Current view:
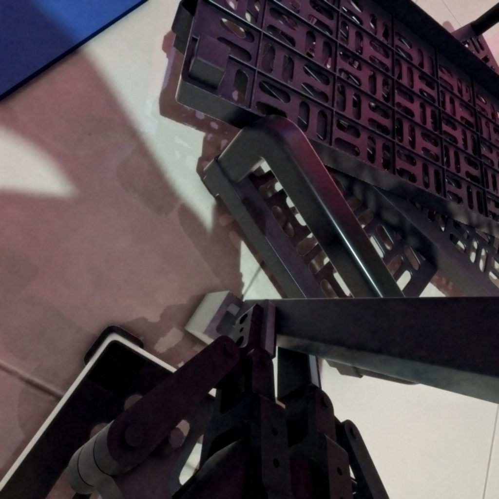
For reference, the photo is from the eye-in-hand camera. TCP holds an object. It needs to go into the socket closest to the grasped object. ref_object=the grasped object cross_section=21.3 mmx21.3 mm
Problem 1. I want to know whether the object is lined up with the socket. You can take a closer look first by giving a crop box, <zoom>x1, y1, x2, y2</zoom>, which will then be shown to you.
<zoom>170, 220, 340, 390</zoom>
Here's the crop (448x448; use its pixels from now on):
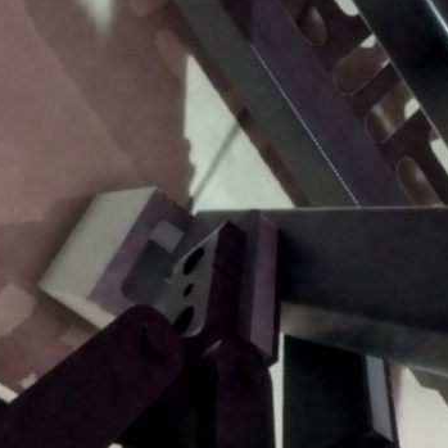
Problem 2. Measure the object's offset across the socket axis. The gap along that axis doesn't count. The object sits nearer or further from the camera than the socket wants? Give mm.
Further, 9.1 mm.
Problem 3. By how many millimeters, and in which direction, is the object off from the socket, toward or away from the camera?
9.1 mm away from the camera
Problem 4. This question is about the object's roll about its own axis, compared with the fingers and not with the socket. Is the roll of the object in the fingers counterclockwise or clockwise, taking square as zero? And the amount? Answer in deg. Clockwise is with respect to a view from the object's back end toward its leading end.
0°
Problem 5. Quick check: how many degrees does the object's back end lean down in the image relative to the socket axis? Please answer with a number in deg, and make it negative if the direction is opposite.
1
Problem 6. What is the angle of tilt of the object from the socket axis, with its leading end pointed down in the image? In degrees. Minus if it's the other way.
-1
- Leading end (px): (209, 262)
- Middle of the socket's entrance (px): (172, 276)
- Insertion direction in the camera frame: [-0.44, 0.17, 0.88]
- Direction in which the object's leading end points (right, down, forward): [-0.43, 0.15, 0.89]
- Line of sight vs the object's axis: 26°
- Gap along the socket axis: 2.3 mm
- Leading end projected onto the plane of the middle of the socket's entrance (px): (205, 262)
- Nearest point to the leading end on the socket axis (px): (176, 277)
